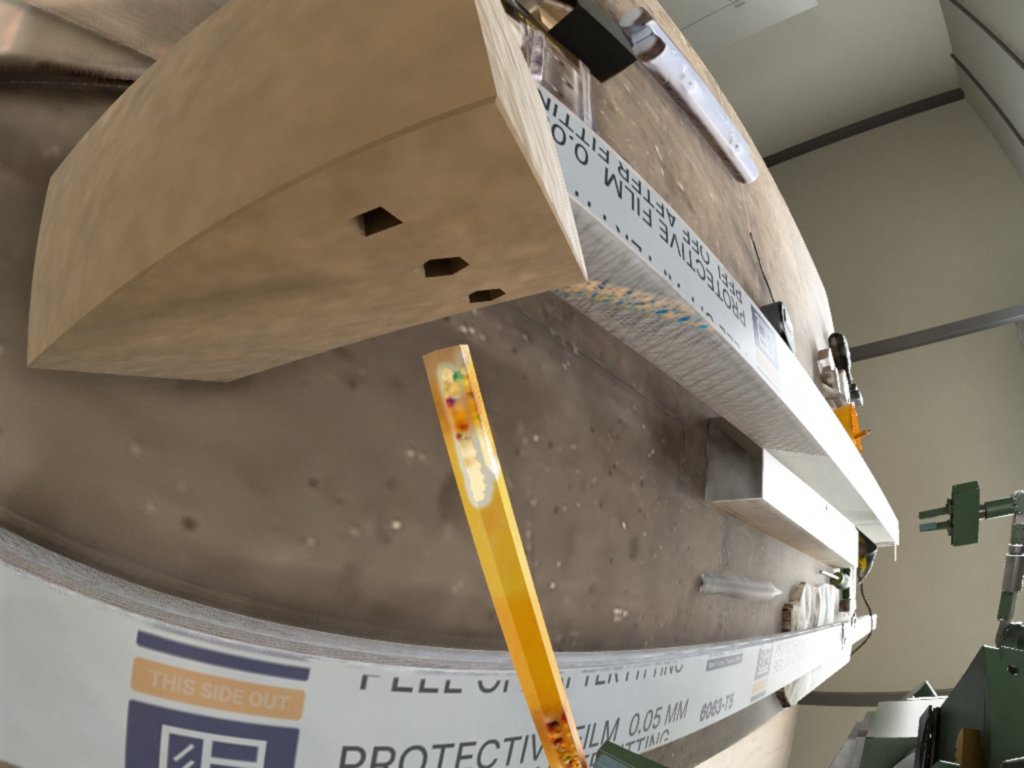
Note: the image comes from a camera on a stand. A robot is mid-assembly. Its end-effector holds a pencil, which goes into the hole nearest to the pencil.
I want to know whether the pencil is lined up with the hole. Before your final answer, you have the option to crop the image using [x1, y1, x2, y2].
[290, 220, 630, 560]
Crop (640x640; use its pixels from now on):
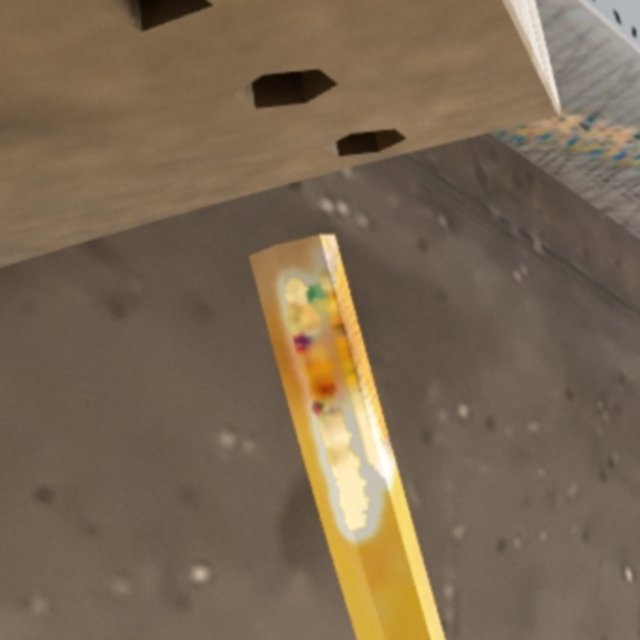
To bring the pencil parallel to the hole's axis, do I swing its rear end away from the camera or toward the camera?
toward
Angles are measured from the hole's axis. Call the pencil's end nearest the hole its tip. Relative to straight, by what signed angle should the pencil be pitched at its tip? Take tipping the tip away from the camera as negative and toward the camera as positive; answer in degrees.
-5°
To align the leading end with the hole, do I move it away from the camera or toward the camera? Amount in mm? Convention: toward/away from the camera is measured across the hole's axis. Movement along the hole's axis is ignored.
toward, 0.7 mm
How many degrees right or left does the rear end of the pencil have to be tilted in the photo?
5° left.
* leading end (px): [292, 245]
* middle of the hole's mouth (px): [285, 89]
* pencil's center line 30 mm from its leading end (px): [377, 558]
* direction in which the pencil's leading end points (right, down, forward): [-0.26, -0.97, 0.00]
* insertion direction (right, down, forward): [-0.18, -0.98, 0.10]
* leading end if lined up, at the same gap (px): [309, 240]
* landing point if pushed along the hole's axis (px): [269, 94]
